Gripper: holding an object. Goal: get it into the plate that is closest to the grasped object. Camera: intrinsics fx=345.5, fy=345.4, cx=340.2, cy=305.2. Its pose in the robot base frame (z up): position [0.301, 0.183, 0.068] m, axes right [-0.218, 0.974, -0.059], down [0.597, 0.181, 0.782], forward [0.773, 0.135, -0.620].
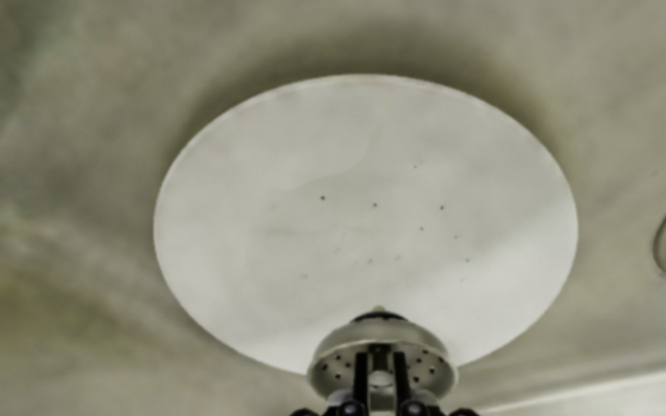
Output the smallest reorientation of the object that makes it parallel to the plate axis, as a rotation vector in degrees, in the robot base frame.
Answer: [0, 1, 0]
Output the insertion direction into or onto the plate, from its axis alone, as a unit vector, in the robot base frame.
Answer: [0.00, 0.00, -1.00]
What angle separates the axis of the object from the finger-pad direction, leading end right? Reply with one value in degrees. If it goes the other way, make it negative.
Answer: 0
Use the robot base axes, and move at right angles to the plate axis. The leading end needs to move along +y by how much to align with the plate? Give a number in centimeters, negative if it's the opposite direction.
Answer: -1.17
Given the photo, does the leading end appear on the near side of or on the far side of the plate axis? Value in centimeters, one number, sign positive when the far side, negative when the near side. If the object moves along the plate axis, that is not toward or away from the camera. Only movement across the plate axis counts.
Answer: 1.02
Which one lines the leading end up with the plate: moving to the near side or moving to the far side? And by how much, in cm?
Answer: near side, 1.02 cm
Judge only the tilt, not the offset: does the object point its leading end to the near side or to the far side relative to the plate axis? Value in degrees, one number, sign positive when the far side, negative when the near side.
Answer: 1
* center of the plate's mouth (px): (363, 294)
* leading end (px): (378, 308)
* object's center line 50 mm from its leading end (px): (380, 380)
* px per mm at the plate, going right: 1.6
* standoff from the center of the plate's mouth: 0.24 cm
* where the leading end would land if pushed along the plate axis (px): (378, 305)
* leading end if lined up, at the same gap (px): (363, 297)
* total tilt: 1 deg
